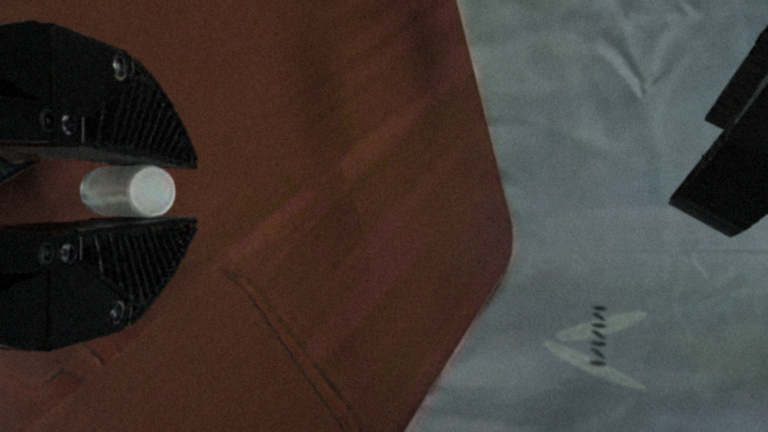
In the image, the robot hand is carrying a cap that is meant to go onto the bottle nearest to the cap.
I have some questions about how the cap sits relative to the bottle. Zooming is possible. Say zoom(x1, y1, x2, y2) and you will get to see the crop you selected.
zoom(0, 110, 220, 330)
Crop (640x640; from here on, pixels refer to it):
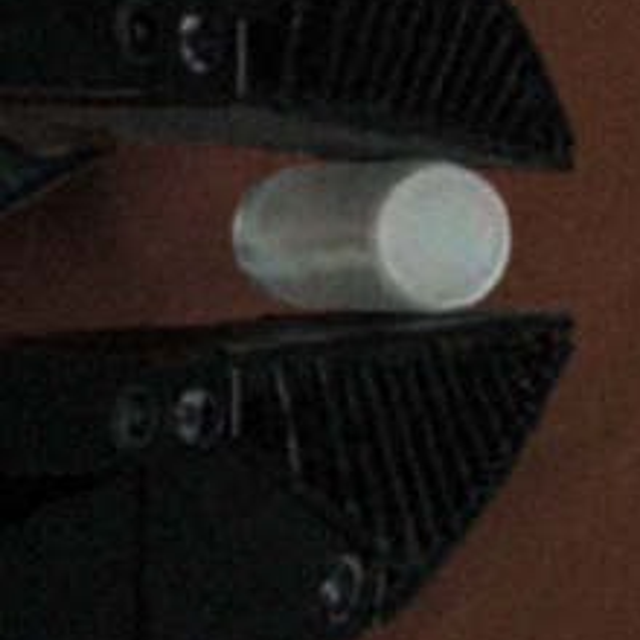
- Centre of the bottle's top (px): (141, 92)
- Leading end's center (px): (306, 236)
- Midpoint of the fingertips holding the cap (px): (467, 238)
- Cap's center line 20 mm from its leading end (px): (395, 236)
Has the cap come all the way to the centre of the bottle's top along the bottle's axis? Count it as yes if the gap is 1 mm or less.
No
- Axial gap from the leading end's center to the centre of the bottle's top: 15.6 mm
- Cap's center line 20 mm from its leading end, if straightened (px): (404, 236)
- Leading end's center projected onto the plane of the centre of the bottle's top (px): (238, 236)
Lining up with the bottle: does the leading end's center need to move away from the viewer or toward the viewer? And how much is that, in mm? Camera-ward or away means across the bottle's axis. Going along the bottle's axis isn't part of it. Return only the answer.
Toward, 9.1 mm
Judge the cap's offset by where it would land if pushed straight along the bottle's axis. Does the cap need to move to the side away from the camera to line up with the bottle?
No
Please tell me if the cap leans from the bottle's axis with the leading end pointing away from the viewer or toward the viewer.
Away
